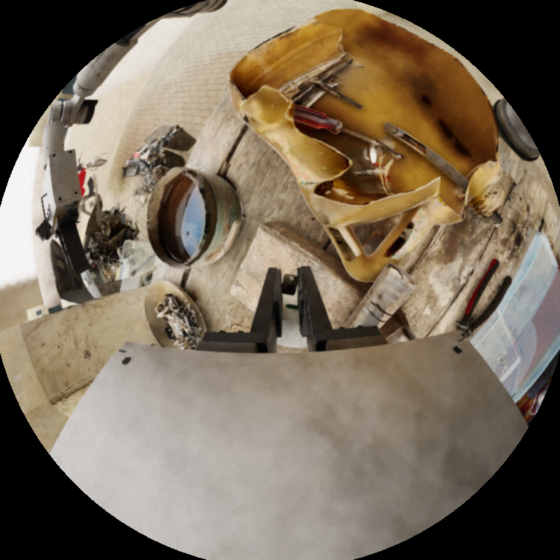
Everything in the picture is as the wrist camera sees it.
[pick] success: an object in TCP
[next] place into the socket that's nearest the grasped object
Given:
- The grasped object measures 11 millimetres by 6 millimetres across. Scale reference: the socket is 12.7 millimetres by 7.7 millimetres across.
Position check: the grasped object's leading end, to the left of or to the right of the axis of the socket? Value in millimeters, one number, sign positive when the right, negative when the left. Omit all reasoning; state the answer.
-7.3
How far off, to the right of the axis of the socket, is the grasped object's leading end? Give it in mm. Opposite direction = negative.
-7.3
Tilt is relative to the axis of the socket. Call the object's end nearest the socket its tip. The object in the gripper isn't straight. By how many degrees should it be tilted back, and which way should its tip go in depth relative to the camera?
11°, tip toward the camera
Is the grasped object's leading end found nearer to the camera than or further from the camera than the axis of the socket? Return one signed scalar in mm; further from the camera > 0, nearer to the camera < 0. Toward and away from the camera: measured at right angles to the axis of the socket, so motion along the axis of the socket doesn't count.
-2.5
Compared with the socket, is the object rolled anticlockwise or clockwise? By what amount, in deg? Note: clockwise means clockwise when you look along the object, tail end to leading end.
Can't tell exactly from this view: probably between 18° clockwise and 15° anticlockwise. A closer look or another angle would help.
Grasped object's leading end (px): (287, 293)
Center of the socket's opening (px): (294, 306)
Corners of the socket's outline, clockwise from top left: (286, 303), (301, 306), (302, 310), (286, 307)
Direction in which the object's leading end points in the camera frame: [-0.16, 0.87, 0.47]
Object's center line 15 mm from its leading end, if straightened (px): (291, 275)
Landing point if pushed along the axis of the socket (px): (285, 306)
